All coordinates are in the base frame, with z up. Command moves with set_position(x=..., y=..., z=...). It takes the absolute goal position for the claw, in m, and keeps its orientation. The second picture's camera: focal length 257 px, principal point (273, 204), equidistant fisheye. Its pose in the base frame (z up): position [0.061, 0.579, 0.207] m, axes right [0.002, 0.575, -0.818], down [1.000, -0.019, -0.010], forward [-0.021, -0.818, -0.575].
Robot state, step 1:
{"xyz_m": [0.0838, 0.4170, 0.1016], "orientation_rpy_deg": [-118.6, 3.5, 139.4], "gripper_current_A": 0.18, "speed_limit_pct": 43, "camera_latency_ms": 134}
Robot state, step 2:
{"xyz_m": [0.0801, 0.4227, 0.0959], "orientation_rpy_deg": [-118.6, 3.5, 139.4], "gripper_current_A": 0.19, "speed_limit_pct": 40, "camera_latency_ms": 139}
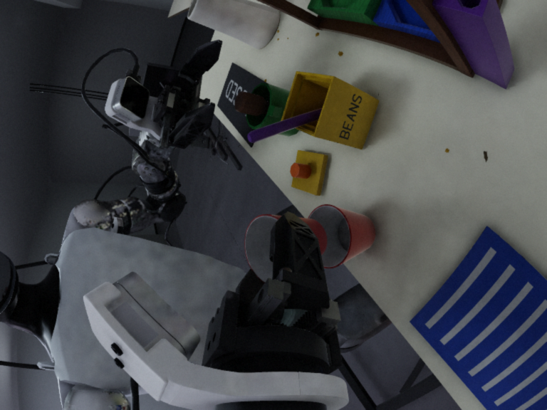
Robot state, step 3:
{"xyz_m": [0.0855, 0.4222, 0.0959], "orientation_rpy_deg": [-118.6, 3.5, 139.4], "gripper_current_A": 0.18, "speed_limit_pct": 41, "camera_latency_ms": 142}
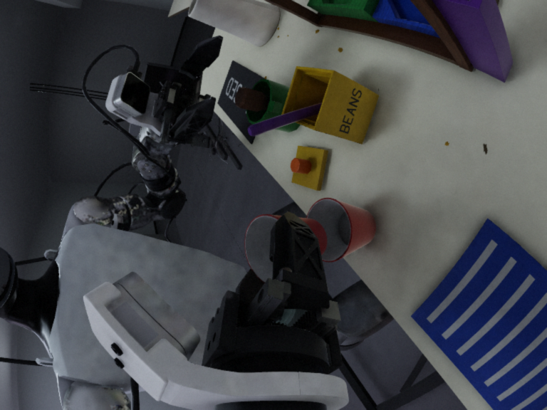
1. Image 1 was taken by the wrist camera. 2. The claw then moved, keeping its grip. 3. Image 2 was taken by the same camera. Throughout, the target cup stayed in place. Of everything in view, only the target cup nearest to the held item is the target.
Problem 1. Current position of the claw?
[0.0855, 0.4222, 0.0959]
